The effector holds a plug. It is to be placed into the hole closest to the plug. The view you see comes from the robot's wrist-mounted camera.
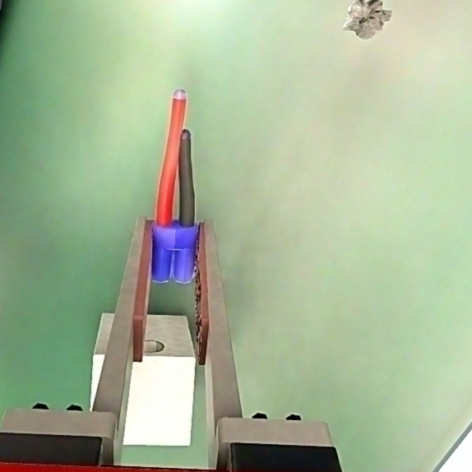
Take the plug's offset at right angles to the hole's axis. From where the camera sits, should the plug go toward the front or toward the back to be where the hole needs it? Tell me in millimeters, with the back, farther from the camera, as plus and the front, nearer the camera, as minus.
+12.6 mm
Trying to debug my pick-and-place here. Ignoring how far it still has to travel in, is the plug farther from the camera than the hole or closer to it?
Closer
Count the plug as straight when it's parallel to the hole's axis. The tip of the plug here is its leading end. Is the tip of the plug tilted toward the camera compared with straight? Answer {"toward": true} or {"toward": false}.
{"toward": false}
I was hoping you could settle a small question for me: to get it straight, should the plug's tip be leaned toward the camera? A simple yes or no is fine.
Yes
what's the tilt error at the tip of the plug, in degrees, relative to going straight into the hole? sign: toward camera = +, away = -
-16°
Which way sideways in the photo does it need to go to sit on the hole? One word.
left
